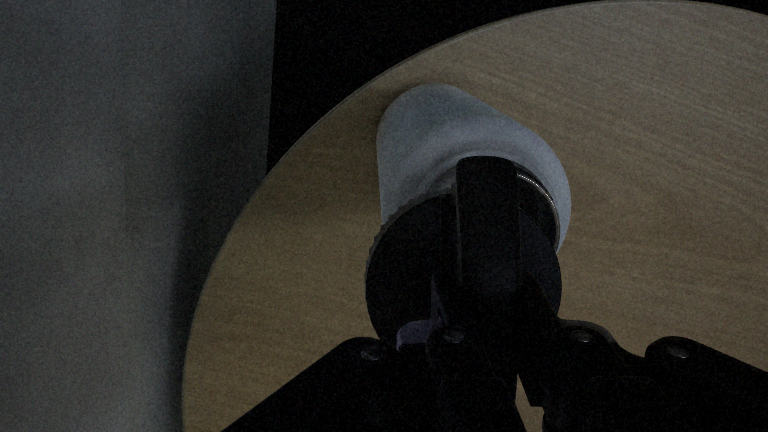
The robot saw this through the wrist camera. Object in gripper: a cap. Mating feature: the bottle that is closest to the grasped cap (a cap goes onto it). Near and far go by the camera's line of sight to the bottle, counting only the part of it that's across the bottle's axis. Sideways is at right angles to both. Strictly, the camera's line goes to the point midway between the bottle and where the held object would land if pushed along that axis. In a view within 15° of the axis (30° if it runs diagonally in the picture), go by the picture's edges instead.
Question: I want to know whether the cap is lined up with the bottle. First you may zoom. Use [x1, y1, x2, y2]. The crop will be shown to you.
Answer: [330, 52, 710, 432]
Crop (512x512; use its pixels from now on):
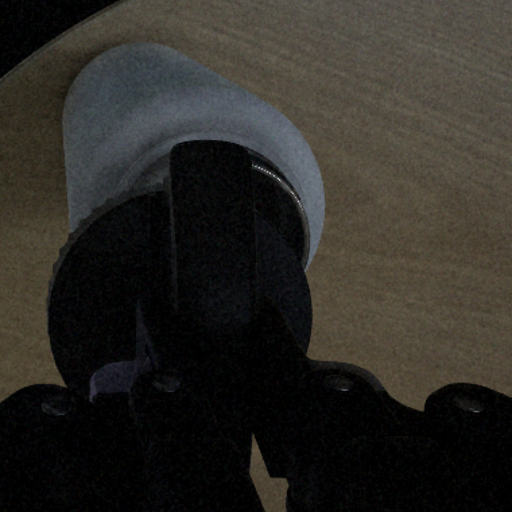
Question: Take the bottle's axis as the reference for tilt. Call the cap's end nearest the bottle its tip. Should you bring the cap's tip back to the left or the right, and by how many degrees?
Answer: The right, 5°
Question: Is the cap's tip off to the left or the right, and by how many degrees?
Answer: The left, 5°
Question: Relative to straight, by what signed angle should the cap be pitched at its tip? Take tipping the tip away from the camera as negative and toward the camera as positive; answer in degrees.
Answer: +9°
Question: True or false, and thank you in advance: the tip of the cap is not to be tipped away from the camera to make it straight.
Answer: True
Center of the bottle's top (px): [218, 249]
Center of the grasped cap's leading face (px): [168, 303]
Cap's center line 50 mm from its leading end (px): [203, 353]
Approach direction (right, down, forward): [-0.02, -0.29, 0.96]
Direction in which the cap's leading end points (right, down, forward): [-0.03, -0.11, 0.99]
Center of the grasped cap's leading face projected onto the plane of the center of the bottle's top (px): [158, 273]
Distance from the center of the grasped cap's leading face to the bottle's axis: 20 mm
